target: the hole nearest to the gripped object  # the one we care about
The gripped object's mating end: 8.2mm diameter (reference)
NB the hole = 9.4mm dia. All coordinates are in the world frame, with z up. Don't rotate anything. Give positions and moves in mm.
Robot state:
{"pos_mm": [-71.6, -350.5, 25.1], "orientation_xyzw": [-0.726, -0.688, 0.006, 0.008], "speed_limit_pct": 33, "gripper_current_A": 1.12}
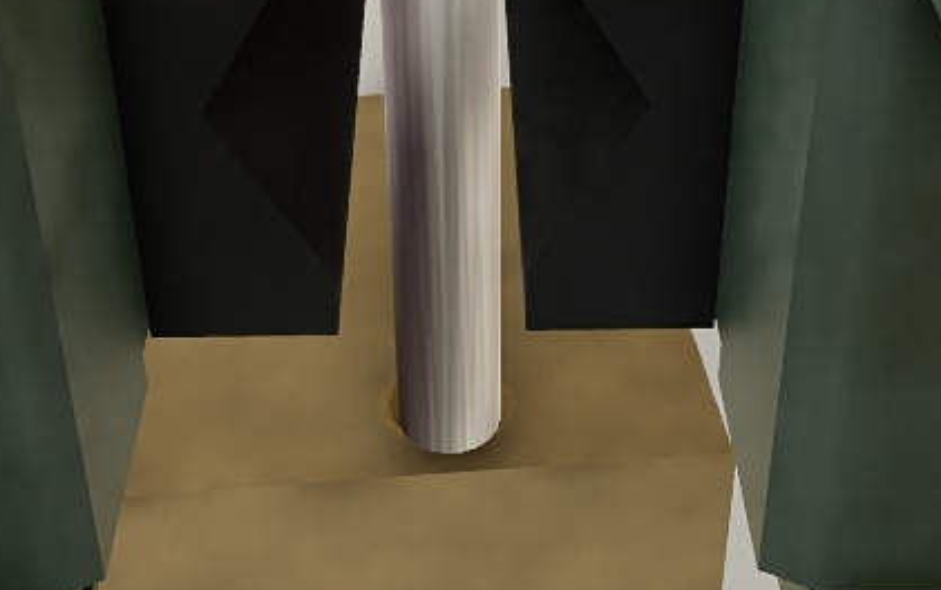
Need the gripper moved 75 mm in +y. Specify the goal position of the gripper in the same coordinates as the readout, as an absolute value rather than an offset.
[-71.6, -275.5, 25.1]
